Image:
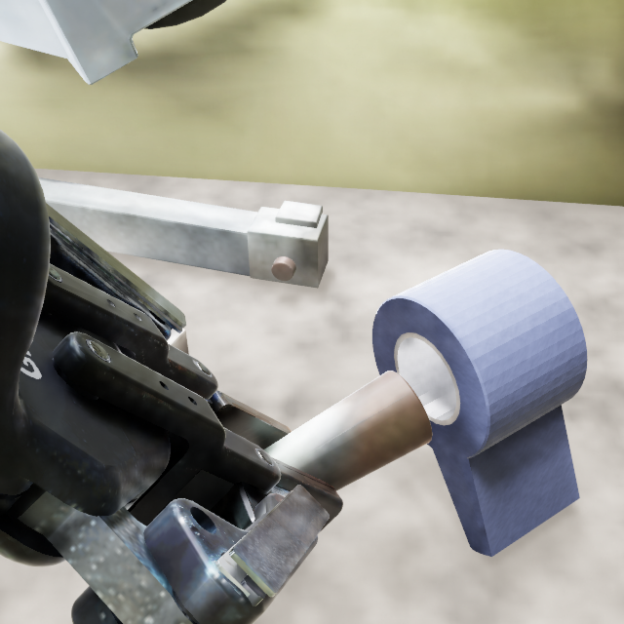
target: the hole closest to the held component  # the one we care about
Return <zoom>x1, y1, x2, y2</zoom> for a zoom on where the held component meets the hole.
<zoom>270, 260, 520, 510</zoom>
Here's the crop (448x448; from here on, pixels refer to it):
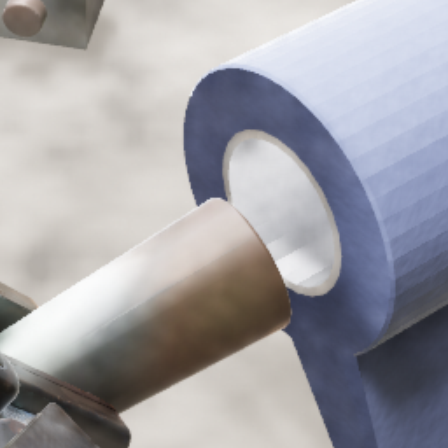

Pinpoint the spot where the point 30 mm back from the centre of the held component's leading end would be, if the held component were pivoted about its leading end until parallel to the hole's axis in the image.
(93, 346)

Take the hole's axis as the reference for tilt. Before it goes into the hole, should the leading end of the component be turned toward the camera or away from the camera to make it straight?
away

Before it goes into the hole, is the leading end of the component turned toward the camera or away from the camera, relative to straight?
toward

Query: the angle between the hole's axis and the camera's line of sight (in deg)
60°

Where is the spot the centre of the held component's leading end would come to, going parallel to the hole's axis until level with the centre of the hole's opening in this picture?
(291, 238)

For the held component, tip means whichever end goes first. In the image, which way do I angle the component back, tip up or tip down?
Tip down

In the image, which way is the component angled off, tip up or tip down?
Tip up

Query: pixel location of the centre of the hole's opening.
(279, 213)

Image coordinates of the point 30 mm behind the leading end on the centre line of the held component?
(86, 356)

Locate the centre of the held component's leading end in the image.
(250, 261)
